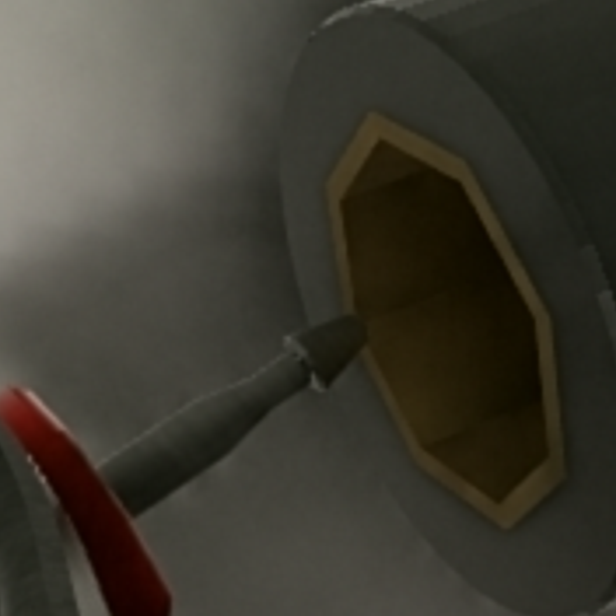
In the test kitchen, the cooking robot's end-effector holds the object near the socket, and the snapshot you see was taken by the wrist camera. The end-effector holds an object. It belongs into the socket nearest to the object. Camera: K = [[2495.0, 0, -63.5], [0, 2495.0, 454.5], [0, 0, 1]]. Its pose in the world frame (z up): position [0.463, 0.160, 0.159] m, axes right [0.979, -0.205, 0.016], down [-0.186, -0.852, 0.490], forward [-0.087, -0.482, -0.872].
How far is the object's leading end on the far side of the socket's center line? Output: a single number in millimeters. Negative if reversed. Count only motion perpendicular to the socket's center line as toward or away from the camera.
9.0
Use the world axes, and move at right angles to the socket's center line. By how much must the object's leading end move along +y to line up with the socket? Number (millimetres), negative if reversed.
3.3
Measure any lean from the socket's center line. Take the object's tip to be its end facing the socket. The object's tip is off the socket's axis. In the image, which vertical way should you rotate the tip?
Down
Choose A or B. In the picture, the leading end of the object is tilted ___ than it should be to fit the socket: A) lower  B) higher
B
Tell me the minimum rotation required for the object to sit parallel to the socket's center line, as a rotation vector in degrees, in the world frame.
[-6, 2, -15]
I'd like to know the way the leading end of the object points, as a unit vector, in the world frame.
[0.91, 0.27, -0.32]
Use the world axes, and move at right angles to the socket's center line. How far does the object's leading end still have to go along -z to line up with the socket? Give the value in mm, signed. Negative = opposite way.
-7.9
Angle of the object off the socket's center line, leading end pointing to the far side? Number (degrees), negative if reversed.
-10
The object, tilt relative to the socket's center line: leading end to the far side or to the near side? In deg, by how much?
10° to the near side
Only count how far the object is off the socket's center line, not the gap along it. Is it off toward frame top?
Yes
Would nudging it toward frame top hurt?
Yes
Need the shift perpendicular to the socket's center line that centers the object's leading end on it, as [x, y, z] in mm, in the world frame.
[3.1, 3.3, 7.9]
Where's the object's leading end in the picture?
(362, 324)
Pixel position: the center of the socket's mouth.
(439, 322)
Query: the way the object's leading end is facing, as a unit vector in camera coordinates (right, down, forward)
[0.83, -0.56, 0.07]
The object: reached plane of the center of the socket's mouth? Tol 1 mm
yes
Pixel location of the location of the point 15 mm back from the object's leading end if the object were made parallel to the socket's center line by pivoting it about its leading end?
(146, 409)
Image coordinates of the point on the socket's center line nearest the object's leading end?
(430, 326)
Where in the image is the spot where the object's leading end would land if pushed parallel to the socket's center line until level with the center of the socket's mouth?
(371, 321)
